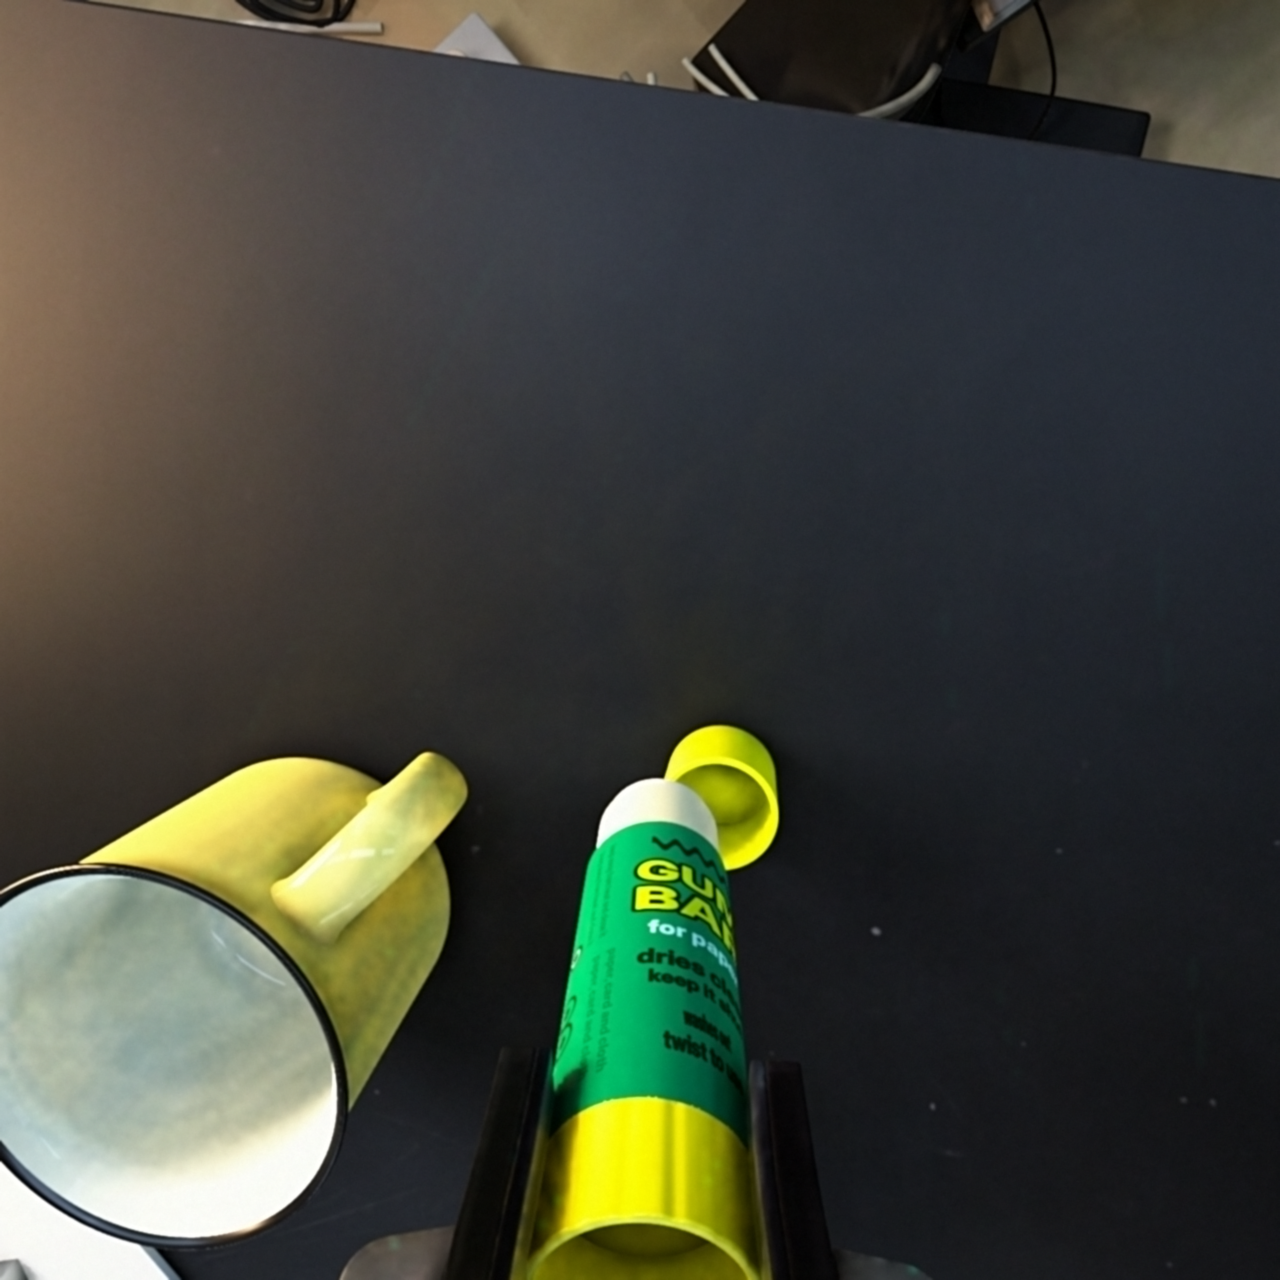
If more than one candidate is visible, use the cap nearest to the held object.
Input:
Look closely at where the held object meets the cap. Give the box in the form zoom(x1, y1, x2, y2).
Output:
zoom(270, 500, 860, 1090)
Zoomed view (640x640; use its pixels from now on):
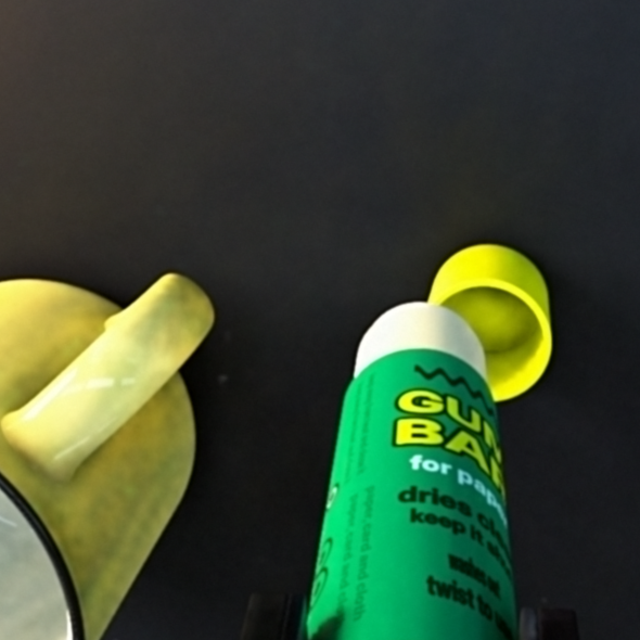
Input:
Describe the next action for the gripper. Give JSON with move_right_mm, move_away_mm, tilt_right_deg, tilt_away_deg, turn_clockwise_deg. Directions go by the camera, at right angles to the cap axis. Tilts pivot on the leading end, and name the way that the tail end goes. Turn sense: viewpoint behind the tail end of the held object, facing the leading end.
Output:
{"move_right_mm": 13.5, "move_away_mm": 2.4, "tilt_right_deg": -6, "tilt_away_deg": -6, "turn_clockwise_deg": 0}
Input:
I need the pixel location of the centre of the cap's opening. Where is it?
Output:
[484, 341]
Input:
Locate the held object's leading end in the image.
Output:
[421, 352]
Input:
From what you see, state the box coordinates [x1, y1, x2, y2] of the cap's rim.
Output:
[426, 285, 544, 396]
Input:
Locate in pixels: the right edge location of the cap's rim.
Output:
[543, 353]
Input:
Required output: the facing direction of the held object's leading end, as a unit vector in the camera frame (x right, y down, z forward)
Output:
[0.04, -0.32, 0.95]
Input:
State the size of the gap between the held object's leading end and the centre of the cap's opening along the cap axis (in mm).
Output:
18
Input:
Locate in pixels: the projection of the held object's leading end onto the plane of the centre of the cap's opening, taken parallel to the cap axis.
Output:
[430, 320]
